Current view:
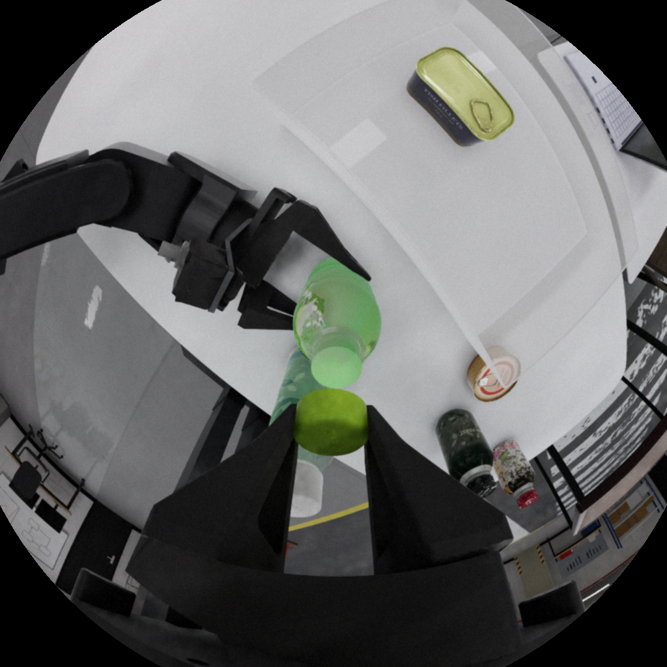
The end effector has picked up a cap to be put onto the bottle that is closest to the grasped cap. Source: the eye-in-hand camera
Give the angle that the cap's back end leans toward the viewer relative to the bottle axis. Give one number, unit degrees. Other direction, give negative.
-7.9
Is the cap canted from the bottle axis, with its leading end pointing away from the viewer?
No
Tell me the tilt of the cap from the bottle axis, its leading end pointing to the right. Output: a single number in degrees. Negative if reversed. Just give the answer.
0.8
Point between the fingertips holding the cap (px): (331, 415)
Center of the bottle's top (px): (336, 368)
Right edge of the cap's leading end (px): (367, 413)
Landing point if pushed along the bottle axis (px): (332, 375)
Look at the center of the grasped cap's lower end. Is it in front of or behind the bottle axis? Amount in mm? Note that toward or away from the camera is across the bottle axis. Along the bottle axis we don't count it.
Behind, 4.3 mm
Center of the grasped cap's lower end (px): (331, 412)
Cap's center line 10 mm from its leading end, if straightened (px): (331, 429)
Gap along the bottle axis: 27.2 mm
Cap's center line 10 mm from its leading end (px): (330, 431)
